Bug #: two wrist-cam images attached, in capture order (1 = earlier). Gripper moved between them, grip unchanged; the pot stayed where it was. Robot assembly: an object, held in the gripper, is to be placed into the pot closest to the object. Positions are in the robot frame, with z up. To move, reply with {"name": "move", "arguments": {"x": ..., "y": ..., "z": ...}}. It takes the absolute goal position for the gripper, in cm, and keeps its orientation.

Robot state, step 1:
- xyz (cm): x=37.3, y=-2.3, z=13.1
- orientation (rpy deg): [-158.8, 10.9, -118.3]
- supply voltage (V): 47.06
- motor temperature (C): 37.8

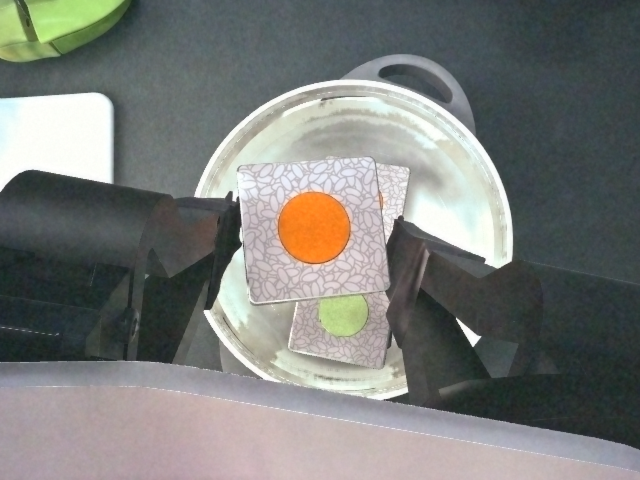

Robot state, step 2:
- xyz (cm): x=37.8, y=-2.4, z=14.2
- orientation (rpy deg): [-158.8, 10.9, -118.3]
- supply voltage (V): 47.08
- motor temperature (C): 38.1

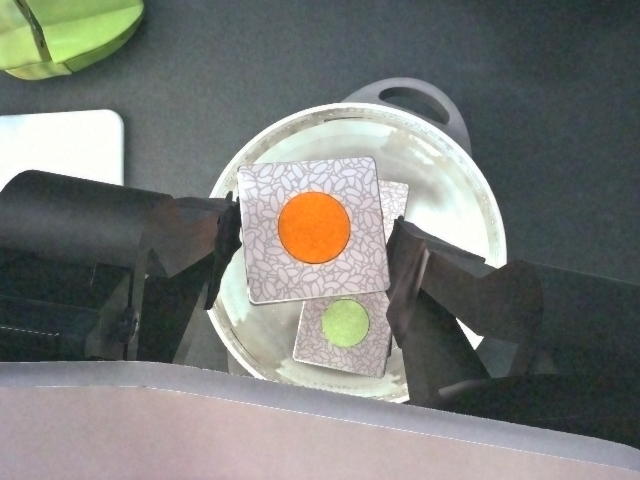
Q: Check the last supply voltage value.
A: 47.08 V

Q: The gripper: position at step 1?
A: x=37.3, y=-2.3, z=13.1
